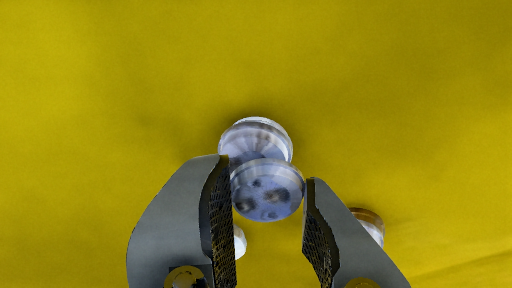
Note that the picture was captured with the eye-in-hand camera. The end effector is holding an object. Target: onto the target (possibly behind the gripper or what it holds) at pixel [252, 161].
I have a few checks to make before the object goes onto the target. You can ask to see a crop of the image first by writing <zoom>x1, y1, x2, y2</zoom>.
<zoom>190, 70, 360, 240</zoom>
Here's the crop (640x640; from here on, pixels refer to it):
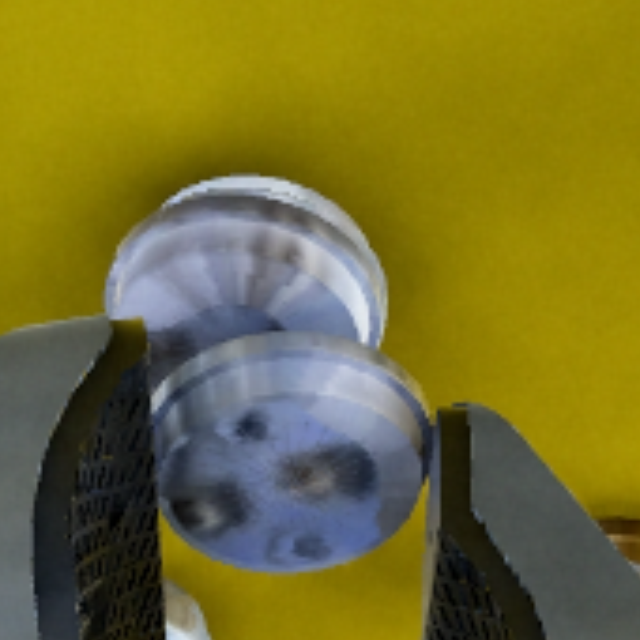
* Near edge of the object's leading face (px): (304, 325)
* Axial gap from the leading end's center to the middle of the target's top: 7.9 mm
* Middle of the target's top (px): (236, 344)

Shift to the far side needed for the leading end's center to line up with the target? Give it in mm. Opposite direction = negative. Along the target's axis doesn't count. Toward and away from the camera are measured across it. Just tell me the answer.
-2.1

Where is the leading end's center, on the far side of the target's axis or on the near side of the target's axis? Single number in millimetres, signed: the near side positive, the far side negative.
-2.1
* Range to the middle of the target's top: 16.3 cm
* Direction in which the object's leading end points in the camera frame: [-0.03, -0.65, 0.76]

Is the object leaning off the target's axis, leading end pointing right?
No

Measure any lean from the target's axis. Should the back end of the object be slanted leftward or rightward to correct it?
It should be slanted leftward.

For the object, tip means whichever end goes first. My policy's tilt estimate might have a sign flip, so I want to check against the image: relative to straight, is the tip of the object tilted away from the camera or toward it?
The tip is tilted away from the camera.

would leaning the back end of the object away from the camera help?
yes
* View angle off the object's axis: 46°
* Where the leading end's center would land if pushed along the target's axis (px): (295, 369)
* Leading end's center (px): (285, 433)
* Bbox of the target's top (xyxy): [111, 249, 362, 430]
